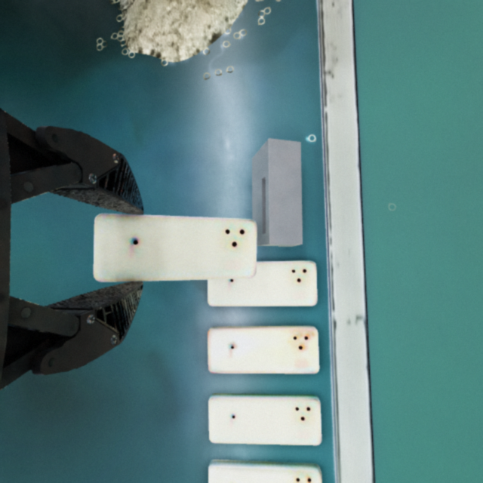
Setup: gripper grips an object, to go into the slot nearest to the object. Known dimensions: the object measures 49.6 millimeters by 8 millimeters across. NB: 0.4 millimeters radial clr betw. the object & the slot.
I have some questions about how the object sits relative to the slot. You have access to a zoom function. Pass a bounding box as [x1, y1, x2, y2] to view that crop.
[60, 120, 340, 400]
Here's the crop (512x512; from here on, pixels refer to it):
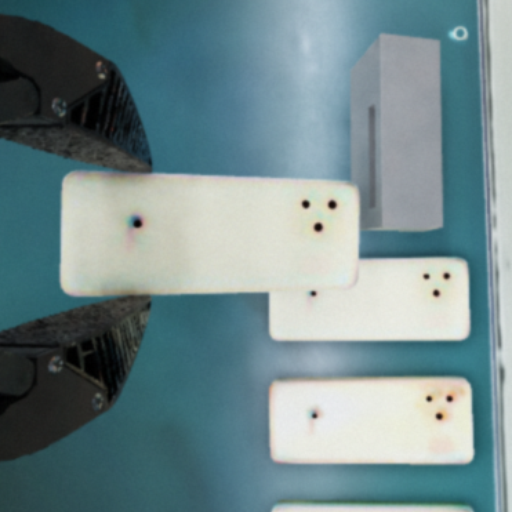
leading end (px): (357, 235)
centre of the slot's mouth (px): (372, 156)
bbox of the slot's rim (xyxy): [368, 102, 375, 208]
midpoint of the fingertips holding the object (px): (144, 233)
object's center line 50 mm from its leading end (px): (247, 234)
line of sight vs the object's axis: 72 degrees
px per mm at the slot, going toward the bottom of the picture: 2.1
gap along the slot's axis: 11 mm
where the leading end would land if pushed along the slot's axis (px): (379, 235)
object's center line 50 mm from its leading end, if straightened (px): (247, 235)
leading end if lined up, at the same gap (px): (351, 155)
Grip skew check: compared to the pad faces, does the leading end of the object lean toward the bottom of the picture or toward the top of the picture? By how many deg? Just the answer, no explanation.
down, 1 degree
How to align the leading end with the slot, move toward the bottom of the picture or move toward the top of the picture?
up
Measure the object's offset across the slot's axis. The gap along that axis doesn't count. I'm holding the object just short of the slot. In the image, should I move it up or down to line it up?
up
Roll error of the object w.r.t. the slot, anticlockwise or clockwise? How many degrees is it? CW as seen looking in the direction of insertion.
clockwise, 2 degrees
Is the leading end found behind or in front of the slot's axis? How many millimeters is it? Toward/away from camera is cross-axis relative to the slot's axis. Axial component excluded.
in front, 12 mm
